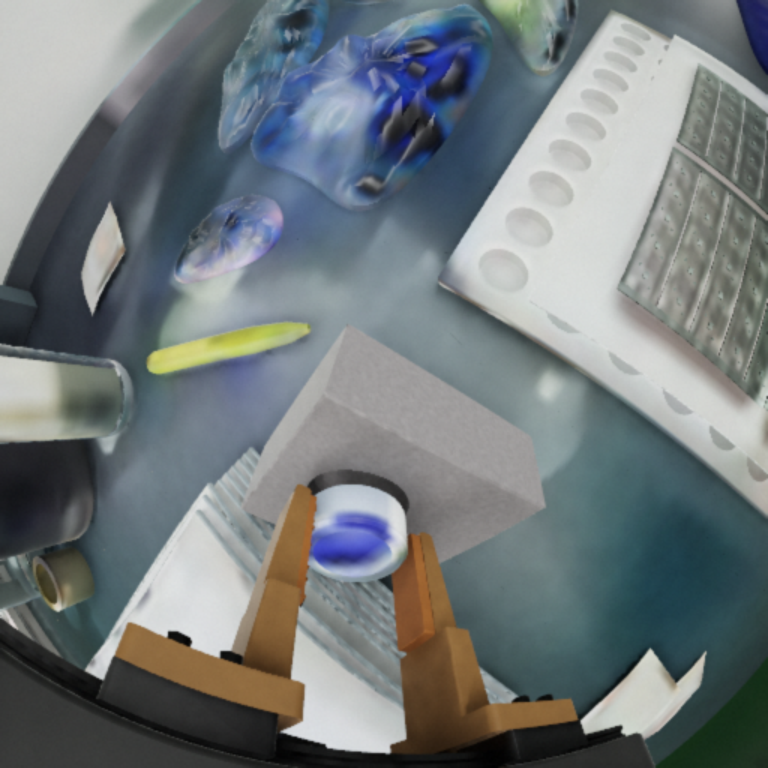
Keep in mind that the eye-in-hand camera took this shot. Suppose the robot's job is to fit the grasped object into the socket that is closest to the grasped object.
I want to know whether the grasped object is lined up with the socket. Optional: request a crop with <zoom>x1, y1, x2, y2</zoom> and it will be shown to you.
<zoom>260, 430, 450, 620</zoom>
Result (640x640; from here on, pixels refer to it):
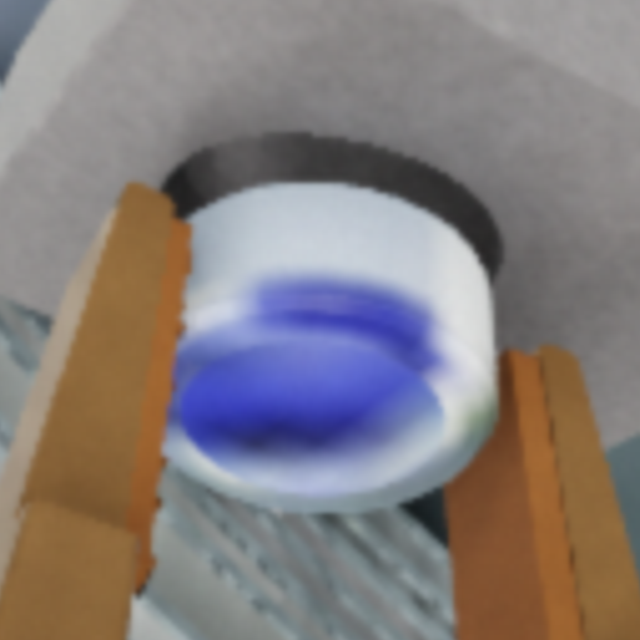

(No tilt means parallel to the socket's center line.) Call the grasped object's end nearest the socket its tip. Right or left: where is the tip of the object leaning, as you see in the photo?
left

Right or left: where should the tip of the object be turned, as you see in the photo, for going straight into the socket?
right

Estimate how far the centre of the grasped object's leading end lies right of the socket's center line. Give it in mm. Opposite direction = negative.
0.2

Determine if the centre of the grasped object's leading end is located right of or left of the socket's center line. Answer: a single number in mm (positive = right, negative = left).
0.2

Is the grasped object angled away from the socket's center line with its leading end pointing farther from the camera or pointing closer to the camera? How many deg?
12.2° farther

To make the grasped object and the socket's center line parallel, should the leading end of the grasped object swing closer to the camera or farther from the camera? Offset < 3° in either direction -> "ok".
closer

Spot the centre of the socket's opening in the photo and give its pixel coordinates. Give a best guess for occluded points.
(328, 240)

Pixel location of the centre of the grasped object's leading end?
(319, 305)

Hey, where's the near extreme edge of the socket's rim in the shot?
(345, 138)

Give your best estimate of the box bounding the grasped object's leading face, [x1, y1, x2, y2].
[150, 182, 490, 406]

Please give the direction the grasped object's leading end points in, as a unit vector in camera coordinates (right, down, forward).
[-0.01, -0.47, 0.88]

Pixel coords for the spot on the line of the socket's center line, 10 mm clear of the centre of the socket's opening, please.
(312, 332)

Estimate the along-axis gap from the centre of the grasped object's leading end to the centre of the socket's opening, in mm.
6.9

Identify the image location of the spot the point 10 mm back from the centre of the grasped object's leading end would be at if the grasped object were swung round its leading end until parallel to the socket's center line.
(302, 402)

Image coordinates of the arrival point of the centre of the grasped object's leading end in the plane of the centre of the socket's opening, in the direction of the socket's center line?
(330, 243)
